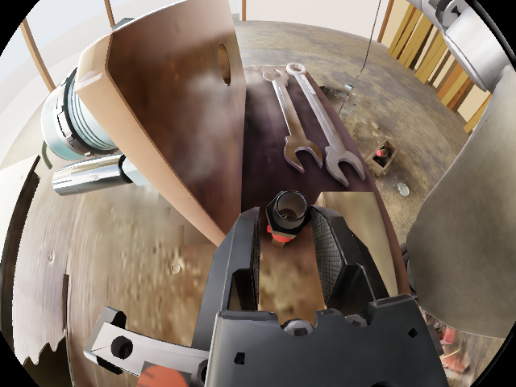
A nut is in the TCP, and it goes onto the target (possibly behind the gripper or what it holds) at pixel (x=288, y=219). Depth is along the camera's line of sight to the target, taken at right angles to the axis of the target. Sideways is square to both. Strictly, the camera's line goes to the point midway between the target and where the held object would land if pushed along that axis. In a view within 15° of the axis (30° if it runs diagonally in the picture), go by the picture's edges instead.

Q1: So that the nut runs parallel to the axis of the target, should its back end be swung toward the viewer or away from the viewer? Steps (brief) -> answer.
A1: Lower end at (286, 218)
30 mm back along its center line: (291, 205)
If it were straight, that would be at (296, 192)
The difference has a component of 12.6 px toward the viewer
At about 1.88 px/mm, that's 12.6 / 1.88 = 6.7 mm
Its back end leans asin(6.7 / 30) = 13° that way, so its lower end points away from the viewer
=> away
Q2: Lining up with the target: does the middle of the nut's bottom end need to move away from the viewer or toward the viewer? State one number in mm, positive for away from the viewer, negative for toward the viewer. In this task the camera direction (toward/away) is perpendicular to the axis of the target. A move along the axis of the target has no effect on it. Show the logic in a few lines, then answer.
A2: Lower end at (286, 218), target at (288, 219)
Gap along the axis ≈ 10.3 mm
Pushed straight on, it lands at (283, 225)
Its miss has a component of 7.4 px toward the viewer
Scale that way ≈ 1.42 px/mm
Offset = 7.4 / 1.42 = 5.2 mm
=> 5.2
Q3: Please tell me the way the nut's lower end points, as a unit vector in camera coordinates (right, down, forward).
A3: [0.05, 0.32, 0.95]
